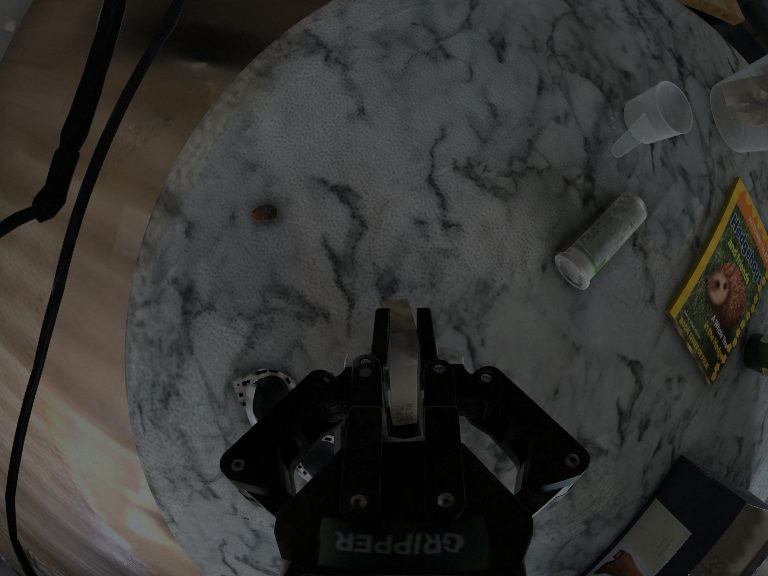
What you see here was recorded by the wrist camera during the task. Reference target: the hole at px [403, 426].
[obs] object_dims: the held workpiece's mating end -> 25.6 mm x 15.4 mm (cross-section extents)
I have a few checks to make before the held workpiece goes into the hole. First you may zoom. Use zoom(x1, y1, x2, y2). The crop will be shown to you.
zoom(300, 260, 520, 480)
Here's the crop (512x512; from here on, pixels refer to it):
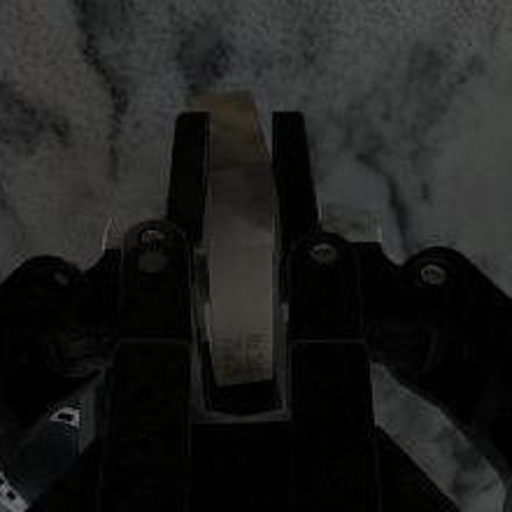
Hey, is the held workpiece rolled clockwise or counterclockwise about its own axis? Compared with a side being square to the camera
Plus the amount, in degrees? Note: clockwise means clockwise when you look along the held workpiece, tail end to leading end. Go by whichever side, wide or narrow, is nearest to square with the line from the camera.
4 degrees counterclockwise
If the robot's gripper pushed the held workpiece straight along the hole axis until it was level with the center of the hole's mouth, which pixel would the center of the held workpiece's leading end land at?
(238, 353)
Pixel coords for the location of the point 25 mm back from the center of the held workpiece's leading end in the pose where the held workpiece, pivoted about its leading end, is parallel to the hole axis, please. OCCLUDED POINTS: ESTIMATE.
(233, 289)
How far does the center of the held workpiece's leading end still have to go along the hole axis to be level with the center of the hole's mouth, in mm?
4 mm
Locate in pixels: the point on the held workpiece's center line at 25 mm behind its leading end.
(232, 287)
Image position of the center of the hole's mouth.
(240, 386)
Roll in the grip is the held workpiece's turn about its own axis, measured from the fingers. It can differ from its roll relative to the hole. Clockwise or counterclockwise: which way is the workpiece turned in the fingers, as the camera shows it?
counterclockwise
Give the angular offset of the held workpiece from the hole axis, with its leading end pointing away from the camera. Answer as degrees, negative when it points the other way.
-1
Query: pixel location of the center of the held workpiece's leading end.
(237, 346)
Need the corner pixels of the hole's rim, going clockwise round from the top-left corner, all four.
(204, 350), (264, 342), (278, 424), (214, 433)
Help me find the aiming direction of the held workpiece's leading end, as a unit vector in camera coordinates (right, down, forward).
[0.09, 0.82, 0.56]
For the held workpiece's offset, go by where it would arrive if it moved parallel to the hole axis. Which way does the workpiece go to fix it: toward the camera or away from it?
Toward the camera, 11 mm.
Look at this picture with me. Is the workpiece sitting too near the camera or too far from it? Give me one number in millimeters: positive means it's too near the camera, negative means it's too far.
-11 mm
